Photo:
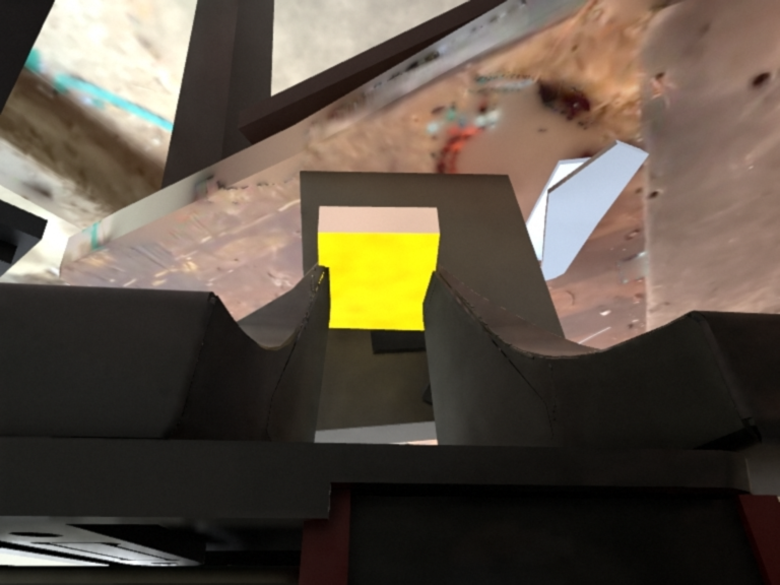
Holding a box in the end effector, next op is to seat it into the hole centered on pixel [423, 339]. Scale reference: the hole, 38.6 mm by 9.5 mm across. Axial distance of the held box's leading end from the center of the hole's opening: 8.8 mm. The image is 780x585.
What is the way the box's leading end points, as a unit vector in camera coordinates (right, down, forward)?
[-0.13, 0.53, 0.84]
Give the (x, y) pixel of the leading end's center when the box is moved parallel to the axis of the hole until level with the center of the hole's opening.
(372, 329)
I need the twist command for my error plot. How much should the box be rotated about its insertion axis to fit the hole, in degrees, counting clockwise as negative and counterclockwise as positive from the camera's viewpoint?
5.2°
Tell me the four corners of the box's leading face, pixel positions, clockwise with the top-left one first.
(321, 305), (426, 308), (428, 330), (320, 327)
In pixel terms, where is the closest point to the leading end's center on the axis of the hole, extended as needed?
(428, 328)
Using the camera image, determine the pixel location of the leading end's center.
(374, 317)
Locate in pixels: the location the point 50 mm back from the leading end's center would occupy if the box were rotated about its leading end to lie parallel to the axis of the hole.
(396, 225)
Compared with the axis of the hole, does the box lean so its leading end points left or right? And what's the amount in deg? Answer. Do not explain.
Right, 0.9 degrees
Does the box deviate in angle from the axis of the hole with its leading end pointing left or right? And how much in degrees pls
Right, 0.9 degrees
